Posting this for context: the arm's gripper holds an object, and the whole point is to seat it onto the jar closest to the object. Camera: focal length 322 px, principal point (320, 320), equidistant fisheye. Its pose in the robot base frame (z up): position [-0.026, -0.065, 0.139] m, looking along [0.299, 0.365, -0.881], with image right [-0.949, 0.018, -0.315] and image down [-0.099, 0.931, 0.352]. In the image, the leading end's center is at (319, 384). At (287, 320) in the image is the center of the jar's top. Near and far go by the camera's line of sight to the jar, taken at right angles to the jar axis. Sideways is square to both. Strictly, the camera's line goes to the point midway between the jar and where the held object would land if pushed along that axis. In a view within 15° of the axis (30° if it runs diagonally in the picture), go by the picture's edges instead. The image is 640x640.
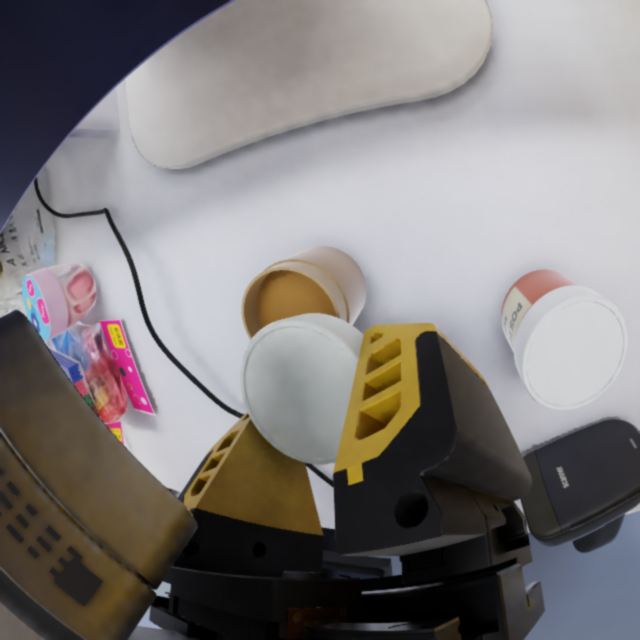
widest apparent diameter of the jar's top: 108 px
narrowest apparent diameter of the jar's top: 91 px
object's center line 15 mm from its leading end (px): (298, 397)
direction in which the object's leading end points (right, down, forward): [0.46, -0.15, 0.88]
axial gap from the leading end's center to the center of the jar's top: 23.5 mm
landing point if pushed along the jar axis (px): (336, 356)
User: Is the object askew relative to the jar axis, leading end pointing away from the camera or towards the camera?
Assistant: away
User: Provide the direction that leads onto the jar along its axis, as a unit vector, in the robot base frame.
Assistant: [0.00, 0.00, -1.00]
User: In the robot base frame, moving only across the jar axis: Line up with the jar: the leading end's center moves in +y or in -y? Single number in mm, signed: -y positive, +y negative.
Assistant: 14.8
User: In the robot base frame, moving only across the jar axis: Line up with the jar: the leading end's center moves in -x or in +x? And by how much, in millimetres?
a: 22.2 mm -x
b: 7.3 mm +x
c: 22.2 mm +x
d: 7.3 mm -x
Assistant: c
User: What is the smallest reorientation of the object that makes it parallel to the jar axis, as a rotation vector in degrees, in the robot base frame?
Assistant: [-11, -9, 0]
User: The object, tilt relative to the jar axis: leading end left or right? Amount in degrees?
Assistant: right, 14.2 deg
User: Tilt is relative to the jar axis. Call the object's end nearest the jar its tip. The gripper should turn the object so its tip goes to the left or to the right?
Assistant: So the tip goes to the left.
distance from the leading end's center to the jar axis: 26.7 mm
